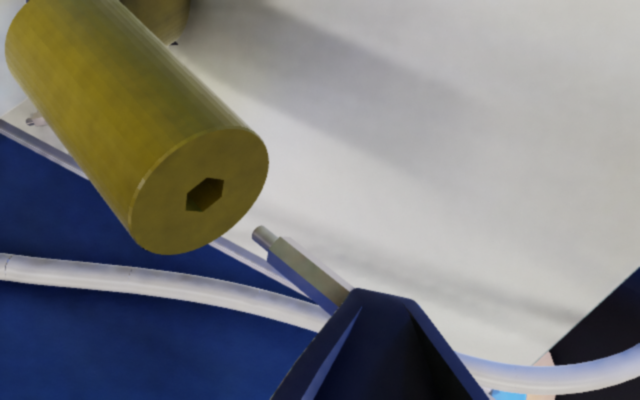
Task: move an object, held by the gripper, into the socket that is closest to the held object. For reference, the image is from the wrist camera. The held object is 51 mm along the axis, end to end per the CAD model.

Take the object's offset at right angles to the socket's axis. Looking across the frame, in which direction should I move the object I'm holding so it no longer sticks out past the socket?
To the left.
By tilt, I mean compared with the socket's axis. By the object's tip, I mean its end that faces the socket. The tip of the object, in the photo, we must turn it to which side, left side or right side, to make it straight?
right
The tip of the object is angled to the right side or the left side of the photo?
It is angled to the left side.
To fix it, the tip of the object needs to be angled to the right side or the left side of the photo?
It needs to be angled to the right side.
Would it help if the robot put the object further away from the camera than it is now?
Yes
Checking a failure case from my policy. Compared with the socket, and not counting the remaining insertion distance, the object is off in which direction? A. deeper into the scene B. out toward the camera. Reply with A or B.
B
